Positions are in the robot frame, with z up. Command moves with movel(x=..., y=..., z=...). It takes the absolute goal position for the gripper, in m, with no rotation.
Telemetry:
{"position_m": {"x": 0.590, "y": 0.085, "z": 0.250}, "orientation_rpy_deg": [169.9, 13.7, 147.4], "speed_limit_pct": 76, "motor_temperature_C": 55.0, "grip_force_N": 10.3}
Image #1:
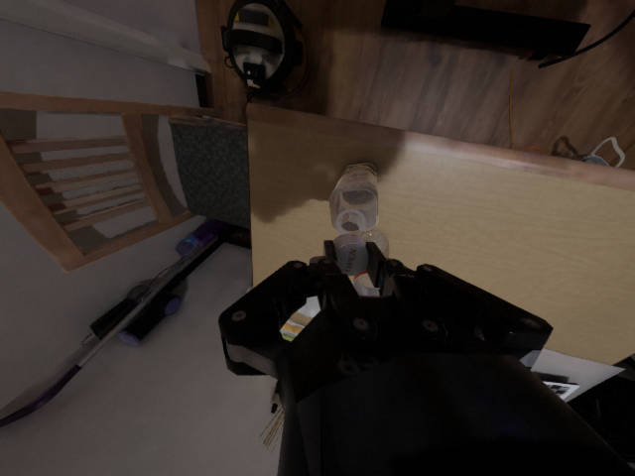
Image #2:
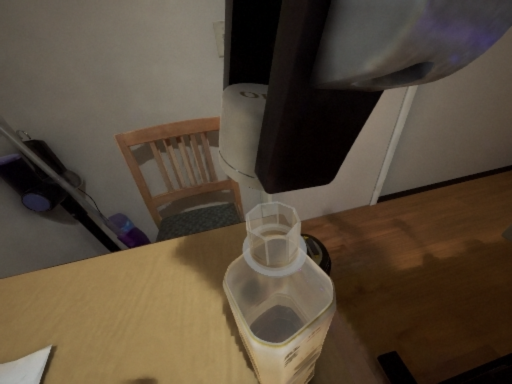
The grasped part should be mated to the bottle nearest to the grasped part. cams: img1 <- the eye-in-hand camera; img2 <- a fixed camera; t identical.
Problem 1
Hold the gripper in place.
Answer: movel(x=0.590, y=0.085, z=0.250)

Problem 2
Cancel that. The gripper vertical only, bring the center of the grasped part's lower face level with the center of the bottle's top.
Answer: movel(x=0.590, y=0.085, z=0.221)
